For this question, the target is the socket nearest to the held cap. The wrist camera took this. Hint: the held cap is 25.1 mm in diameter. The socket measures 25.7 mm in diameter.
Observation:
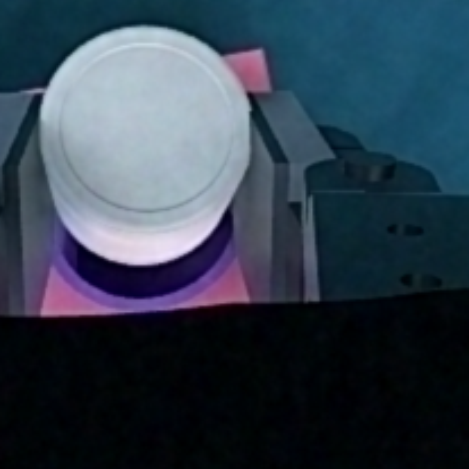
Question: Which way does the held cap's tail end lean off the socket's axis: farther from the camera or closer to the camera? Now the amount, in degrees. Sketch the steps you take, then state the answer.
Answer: Leading end at (140, 175)
20 mm back along its center line: (145, 139)
If it were straight, that would be at (116, 102)
The difference has a component of 40.3 px closer to the camera
At about 7.06 px/mm, that's 40.3 / 7.06 = 5.7 mm
Its tail end leans asin(5.7 / 20) = 17° that way, so its leading end points farther from the camera
Answer: Closer, 17°

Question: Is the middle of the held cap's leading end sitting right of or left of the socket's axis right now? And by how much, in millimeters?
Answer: Right, 1.2 mm

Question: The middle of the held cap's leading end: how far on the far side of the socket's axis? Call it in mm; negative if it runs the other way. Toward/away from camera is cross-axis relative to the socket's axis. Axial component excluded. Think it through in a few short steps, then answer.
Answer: Leading end at (140, 175), socket at (144, 212)
Gap along the axis ≈ 4.1 mm
Pushed straight in, it lands at (145, 188)
Its miss has a component of 22.9 px farther from the camera
Scale that way ≈ 6.31 px/mm
Offset = 22.9 / 6.31 = 3.6 mm
Answer: 3.6

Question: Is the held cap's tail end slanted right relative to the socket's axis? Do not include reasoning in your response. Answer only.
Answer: Yes

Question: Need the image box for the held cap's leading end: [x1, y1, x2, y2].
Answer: [49, 88, 230, 265]

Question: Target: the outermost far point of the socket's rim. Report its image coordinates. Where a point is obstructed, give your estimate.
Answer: (118, 137)

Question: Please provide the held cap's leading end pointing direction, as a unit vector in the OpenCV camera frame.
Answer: [-0.07, 0.19, 0.98]

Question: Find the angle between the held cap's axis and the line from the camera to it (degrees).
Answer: 13°
